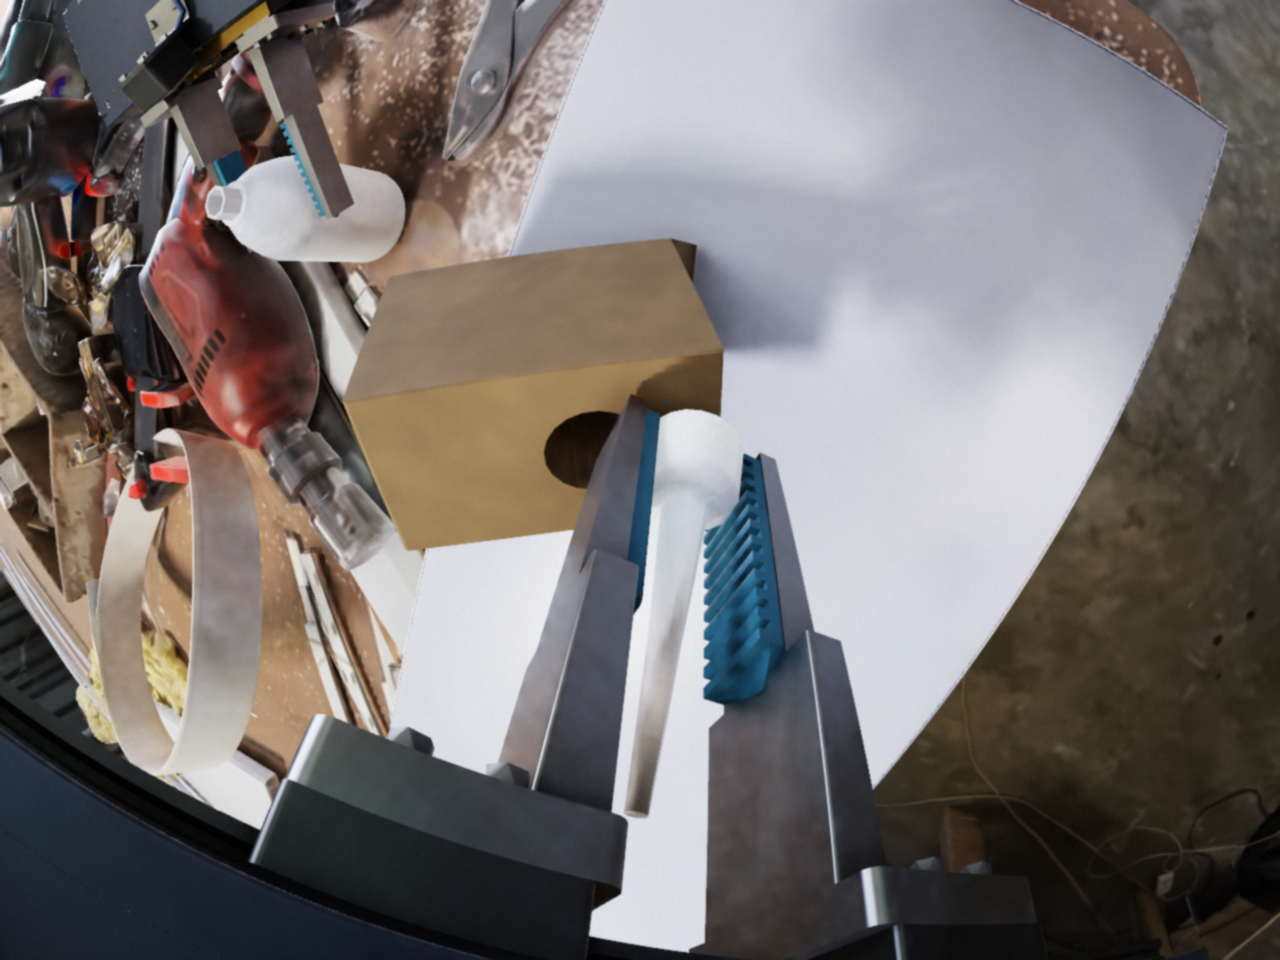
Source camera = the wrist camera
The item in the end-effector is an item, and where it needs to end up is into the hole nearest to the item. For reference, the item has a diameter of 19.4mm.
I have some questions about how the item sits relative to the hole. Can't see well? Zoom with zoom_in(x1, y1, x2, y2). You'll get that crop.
zoom_in(440, 260, 980, 800)
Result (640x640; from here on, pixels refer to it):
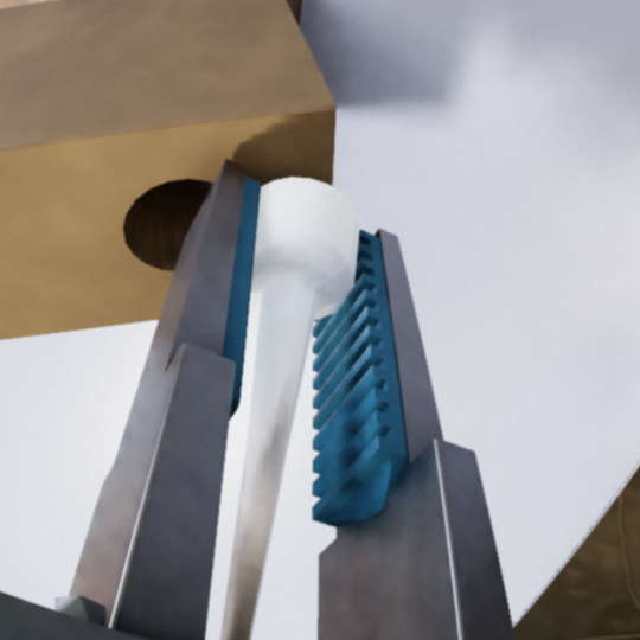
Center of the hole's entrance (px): [184, 227]
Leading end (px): [300, 222]
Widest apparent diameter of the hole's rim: 122 px
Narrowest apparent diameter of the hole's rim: 91 px
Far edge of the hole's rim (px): [196, 269]
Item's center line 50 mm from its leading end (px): [258, 497]
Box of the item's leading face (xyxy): [242, 176, 359, 264]
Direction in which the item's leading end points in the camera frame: [0.15, -0.70, 0.70]
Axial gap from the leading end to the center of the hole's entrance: 7 mm
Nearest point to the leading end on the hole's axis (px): [188, 256]
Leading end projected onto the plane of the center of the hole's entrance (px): [291, 194]
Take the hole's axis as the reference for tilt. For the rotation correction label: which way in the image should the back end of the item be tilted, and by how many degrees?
Right, 17°
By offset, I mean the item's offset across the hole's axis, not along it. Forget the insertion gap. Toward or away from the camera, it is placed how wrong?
Too much toward the camera
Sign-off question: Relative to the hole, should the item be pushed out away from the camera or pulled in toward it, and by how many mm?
Out away from the camera, 2 mm
